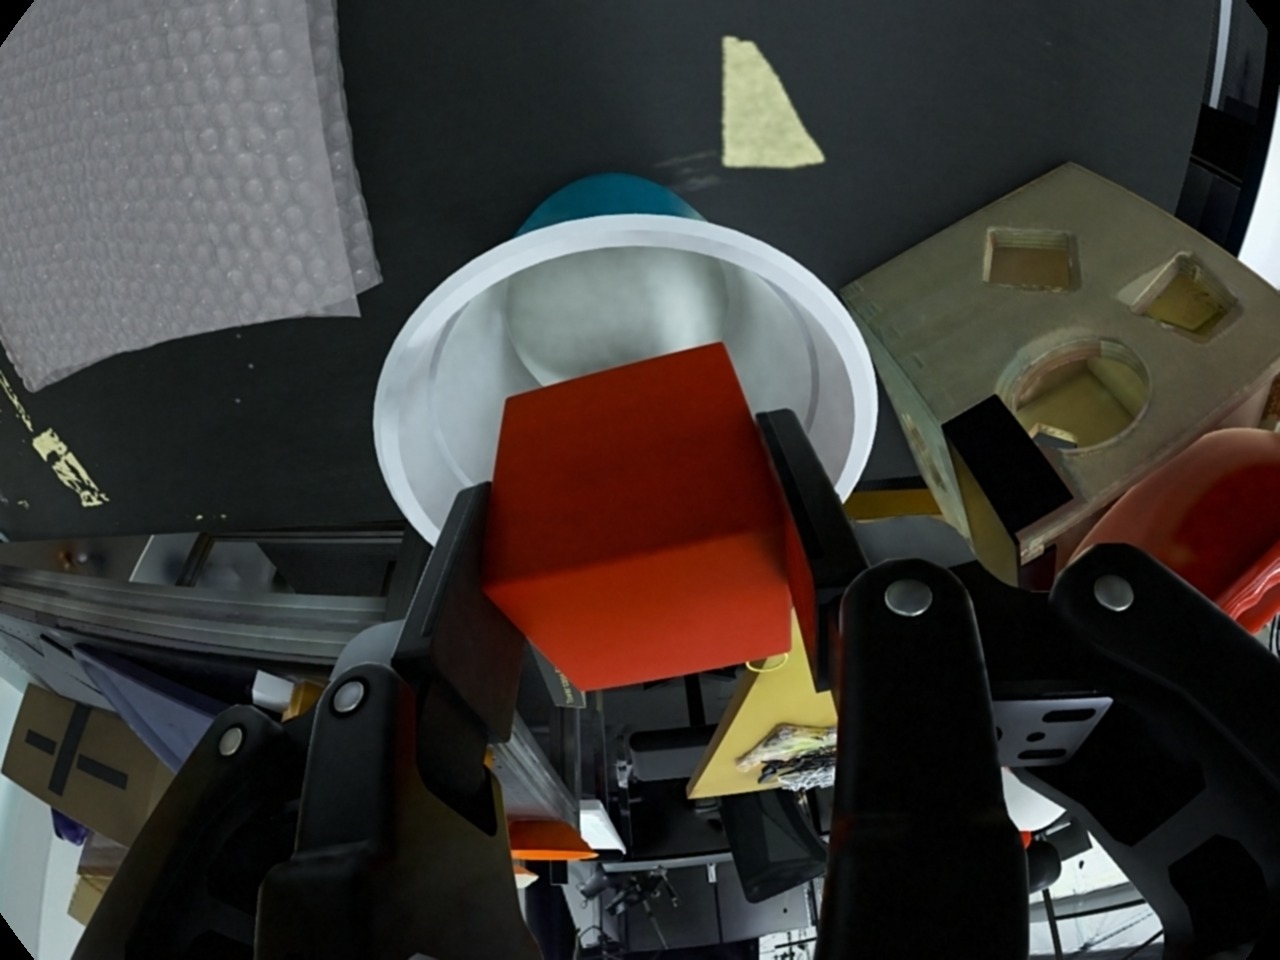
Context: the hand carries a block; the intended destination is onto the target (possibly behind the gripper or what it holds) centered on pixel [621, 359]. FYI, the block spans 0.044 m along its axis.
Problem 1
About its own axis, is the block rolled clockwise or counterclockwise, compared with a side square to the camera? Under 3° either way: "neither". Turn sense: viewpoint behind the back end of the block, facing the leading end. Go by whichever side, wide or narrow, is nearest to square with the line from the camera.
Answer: counterclockwise

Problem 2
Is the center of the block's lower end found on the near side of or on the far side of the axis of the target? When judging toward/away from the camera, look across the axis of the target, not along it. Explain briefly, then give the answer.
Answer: Leading end at [638, 446], target at [621, 359]
Gap along the axis ≈ 29.0 mm
Pushed straight on, it lands at [630, 372]
Its miss has a component of 13.6 px to the far side
Scale that way ≈ 3.27 px/mm
Offset = 13.6 / 3.27 = 4.2 mm
So: far side

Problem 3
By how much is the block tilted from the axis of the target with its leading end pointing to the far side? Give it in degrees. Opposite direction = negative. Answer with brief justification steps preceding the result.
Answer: If it were straight, the block would be seen about 42° from end-on
It's seen about 43° from end-on
Its back end leans 43 - 42 = 1° to the far side, so its leading end points to the near side
So: -1
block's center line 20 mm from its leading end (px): [647, 518]
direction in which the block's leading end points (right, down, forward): [-0.08, -0.72, 0.69]
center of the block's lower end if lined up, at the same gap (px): [627, 433]
